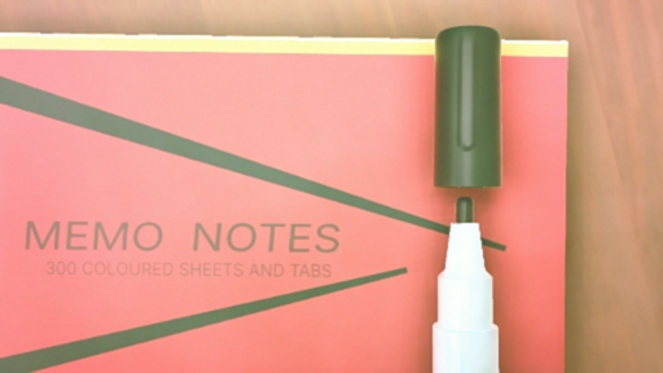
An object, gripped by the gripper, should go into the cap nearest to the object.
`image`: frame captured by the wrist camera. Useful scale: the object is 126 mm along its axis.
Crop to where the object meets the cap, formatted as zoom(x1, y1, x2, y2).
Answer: zoom(400, 150, 560, 310)
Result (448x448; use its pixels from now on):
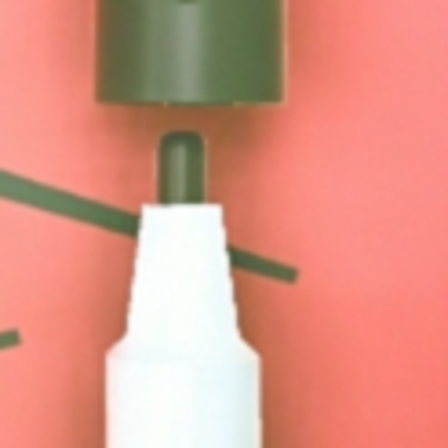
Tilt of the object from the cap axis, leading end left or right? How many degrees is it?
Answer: left, 1 deg
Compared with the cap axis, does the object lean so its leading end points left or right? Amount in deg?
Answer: left, 1 deg
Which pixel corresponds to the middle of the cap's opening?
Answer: (187, 104)
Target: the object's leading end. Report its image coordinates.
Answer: (181, 130)
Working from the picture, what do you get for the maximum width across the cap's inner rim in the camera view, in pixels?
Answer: 158 px
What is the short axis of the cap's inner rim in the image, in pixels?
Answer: 2 px
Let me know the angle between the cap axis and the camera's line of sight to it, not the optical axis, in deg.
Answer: 90 deg
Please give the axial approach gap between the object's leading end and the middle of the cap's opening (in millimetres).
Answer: 2.1 mm
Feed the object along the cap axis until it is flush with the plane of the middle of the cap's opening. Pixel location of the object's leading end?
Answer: (181, 104)
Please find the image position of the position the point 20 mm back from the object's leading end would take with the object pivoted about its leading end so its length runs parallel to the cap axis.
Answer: (179, 379)
